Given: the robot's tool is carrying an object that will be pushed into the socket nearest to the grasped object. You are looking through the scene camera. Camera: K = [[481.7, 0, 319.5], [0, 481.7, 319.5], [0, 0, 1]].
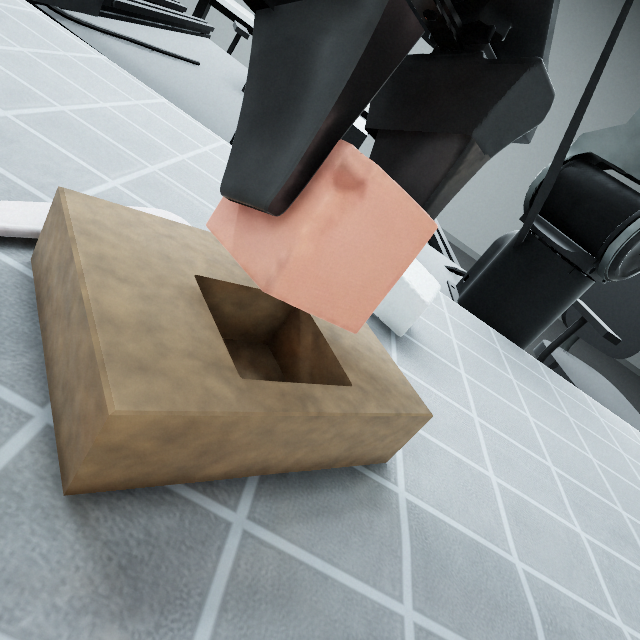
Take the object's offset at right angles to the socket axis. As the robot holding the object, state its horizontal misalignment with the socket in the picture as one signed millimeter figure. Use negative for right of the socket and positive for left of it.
+6.1 mm
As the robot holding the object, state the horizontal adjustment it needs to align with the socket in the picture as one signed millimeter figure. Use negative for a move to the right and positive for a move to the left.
-6.1 mm
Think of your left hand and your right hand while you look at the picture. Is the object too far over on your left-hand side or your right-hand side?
It's too far over on the left-hand side.
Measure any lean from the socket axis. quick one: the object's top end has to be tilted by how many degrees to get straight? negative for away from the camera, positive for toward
+14°
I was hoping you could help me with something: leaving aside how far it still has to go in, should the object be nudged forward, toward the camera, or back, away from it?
forward
